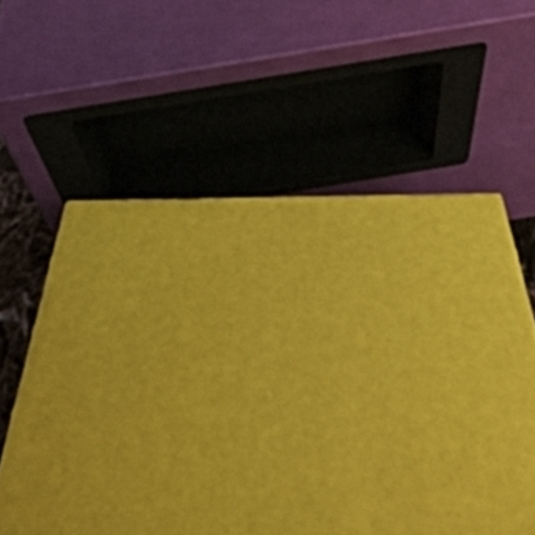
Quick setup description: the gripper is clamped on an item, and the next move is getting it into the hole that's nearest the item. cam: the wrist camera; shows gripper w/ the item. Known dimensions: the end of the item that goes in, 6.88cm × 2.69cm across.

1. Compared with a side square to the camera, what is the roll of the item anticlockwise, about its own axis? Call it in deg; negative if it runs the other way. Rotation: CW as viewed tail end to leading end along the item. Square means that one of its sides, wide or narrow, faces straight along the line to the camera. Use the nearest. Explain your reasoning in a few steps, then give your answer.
Across its leading end, its midline runs from (82, 245) to (487, 240)
Square to the camera, that would run from (81, 243) to (486, 242)
So it's rolled about 1° anticlockwise
Answer: +1

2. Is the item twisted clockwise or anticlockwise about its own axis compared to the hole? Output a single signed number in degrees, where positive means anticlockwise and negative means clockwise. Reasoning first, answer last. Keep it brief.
Across its leading end, its midline runs from (82, 245) to (487, 240)
Matched to the hole, that would run from (85, 252) to (489, 233)
So it's rolled about 3° clockwise
Answer: -3

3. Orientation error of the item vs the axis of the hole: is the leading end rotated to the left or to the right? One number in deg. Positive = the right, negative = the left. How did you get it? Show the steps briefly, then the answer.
Leading end at (283, 243)
30 mm back along its center line: (284, 416)
If it were straight, that would be at (314, 414)
The difference has a component of 30.6 px to the left
At about 7.04 px/mm, that's 30.6 / 7.04 = 4.3 mm
Its tail end leans asin(4.3 / 30) = 8° that way, so its leading end points to the right
Answer: +8

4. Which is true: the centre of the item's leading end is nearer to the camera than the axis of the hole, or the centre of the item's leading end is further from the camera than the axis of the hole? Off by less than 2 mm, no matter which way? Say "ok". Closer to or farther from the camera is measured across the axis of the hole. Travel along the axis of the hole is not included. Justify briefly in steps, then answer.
Leading end at (283, 243), hole at (265, 142)
Gap along the axis ≈ 26.7 mm
Pushed straight in, it lands at (262, 131)
Its miss has a component of 11.0 px nearer to the camera
Scale that way ≈ 3.5 px/mm
Offset = 11.0 / 3.5 = 3.1 mm
Answer: Nearer

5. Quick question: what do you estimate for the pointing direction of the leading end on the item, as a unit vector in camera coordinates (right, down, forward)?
[0.01, -0.73, 0.68]
